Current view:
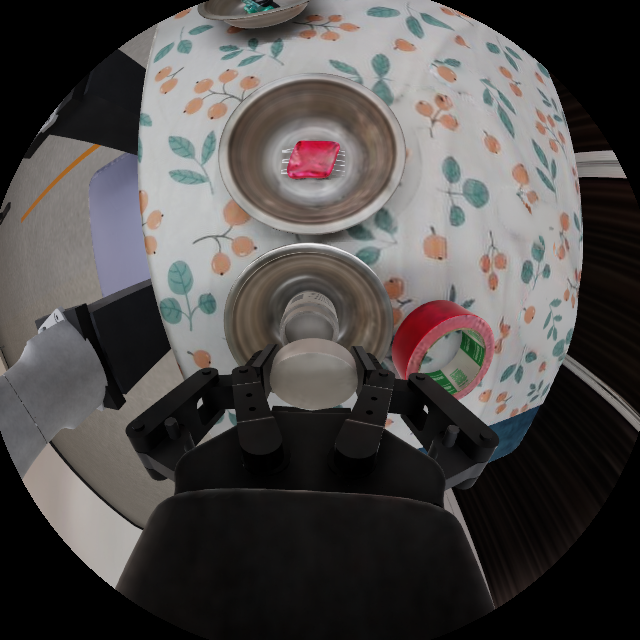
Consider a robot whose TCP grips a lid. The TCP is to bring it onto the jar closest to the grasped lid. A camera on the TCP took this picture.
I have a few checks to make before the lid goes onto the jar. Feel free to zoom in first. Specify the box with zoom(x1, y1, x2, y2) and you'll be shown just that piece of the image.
zoom(240, 260, 410, 430)
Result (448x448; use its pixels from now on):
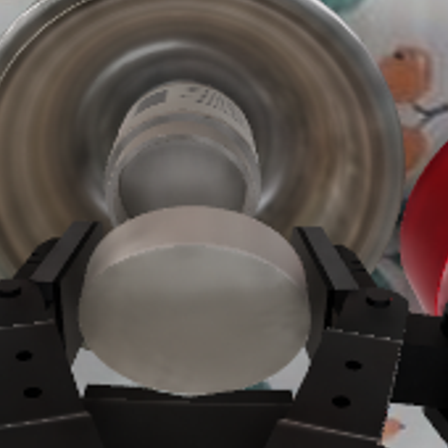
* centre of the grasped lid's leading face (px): [195, 291]
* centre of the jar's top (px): [181, 204]
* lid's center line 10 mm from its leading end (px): [194, 323]
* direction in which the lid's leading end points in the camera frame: [0.01, -0.56, 0.83]
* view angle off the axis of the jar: 26°
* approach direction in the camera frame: [-0.01, -0.36, 0.93]
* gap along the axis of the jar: 39.1 mm
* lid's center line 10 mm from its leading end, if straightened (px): [194, 316]
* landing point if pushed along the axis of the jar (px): [196, 215]
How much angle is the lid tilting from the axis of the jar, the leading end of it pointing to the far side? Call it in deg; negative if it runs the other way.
-13
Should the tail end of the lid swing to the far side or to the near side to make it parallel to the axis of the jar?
near side
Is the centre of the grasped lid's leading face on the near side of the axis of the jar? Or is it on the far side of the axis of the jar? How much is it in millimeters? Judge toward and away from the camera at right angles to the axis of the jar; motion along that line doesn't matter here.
3.3 mm to the far side
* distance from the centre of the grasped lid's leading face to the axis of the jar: 5.7 mm
